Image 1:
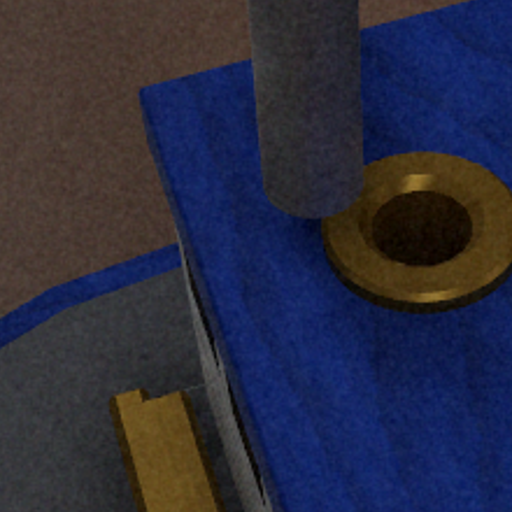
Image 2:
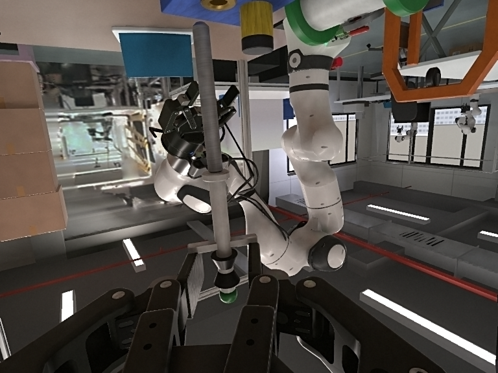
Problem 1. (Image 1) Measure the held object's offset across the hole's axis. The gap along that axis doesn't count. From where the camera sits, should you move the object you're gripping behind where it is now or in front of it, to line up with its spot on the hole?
Behind
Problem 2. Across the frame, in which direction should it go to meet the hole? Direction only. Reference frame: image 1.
right
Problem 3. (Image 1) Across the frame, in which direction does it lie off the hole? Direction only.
left
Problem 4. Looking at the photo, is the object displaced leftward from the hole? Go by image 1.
Yes
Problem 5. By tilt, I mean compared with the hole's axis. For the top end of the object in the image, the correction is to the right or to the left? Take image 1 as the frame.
left
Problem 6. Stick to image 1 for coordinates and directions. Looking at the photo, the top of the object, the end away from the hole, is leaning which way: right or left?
right
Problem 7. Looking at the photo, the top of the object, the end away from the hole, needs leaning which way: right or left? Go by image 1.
left
